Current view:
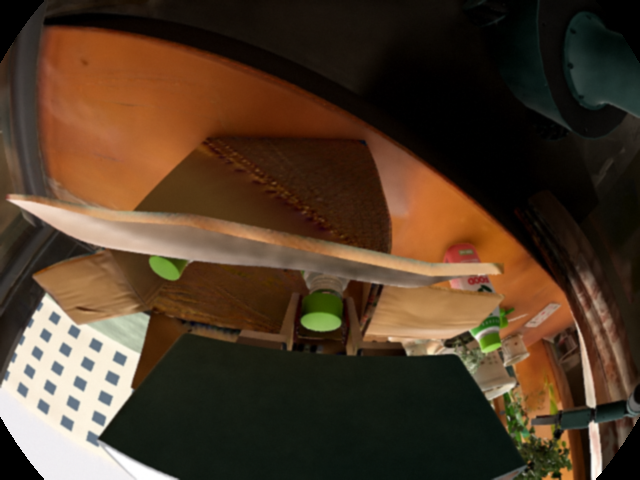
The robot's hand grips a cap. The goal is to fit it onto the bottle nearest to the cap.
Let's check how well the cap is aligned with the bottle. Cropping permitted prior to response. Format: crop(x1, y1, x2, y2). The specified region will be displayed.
crop(270, 240, 370, 340)
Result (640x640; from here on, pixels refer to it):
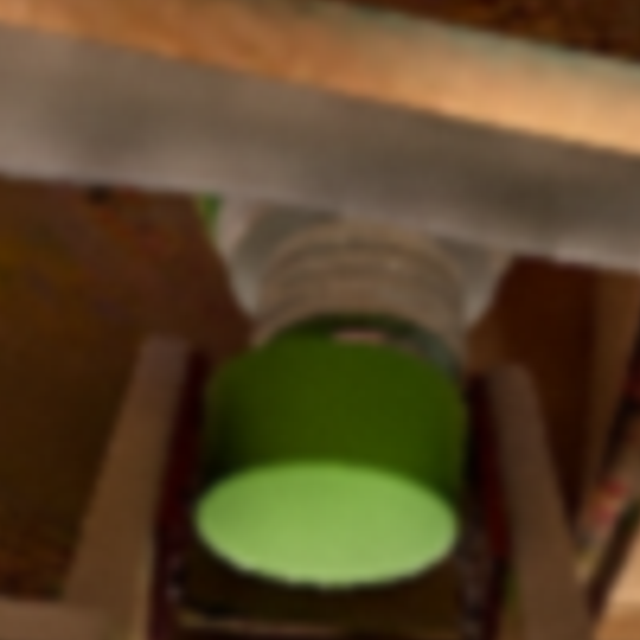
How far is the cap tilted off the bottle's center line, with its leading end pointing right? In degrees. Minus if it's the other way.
-0.4
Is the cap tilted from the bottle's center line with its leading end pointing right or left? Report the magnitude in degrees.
0.4° left
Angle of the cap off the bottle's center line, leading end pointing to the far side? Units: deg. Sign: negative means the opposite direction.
-1.2
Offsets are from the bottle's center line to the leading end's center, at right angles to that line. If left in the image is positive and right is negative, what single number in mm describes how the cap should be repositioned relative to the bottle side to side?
-2.7 mm
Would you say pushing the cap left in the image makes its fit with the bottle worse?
Yes
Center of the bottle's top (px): (357, 373)
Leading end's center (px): (333, 410)
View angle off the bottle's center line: 55.3°
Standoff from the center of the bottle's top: 5.5 mm
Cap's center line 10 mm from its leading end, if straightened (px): (328, 481)
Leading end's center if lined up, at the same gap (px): (355, 410)
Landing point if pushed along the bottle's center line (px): (335, 373)
